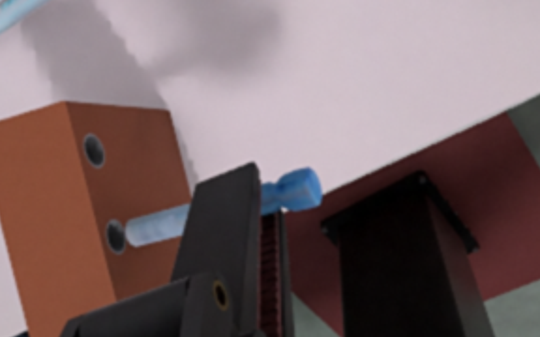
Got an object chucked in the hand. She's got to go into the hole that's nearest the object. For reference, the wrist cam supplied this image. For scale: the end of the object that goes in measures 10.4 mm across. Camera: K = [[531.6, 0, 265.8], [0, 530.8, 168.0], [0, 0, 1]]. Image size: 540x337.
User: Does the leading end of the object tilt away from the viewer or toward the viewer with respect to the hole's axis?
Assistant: Away

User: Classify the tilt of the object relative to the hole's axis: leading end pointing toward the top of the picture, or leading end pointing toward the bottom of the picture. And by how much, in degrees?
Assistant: Down, 1 degree

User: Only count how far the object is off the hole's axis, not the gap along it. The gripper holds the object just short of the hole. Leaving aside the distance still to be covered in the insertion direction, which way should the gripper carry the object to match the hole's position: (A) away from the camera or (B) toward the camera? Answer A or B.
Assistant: B
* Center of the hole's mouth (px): (116, 236)
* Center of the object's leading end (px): (134, 232)
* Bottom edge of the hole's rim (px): (119, 252)
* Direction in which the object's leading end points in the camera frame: [-0.89, 0.25, 0.37]
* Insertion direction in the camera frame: [-0.94, 0.23, 0.25]
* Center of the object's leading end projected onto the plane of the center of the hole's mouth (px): (119, 236)
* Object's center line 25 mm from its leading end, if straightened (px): (193, 219)
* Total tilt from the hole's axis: 8 degrees
